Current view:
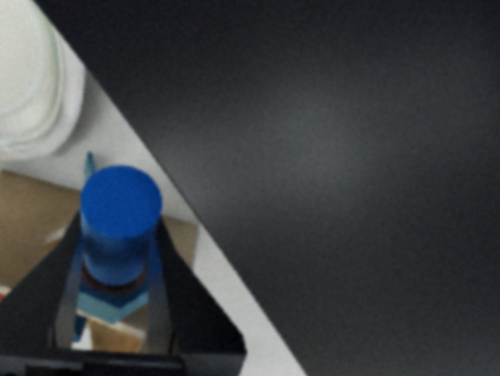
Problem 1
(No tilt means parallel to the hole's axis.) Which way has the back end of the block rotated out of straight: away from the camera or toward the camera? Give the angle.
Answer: Toward the camera, 18°
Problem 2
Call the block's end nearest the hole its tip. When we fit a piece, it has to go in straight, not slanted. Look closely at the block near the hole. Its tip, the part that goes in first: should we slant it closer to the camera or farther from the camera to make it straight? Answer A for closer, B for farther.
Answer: A
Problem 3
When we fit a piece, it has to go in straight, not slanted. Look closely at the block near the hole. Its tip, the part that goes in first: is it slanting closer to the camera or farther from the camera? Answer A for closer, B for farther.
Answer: B
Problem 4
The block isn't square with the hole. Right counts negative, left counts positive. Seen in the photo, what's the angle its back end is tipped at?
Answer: 5°
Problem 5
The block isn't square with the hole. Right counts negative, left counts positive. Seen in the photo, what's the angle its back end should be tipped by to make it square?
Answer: -5°
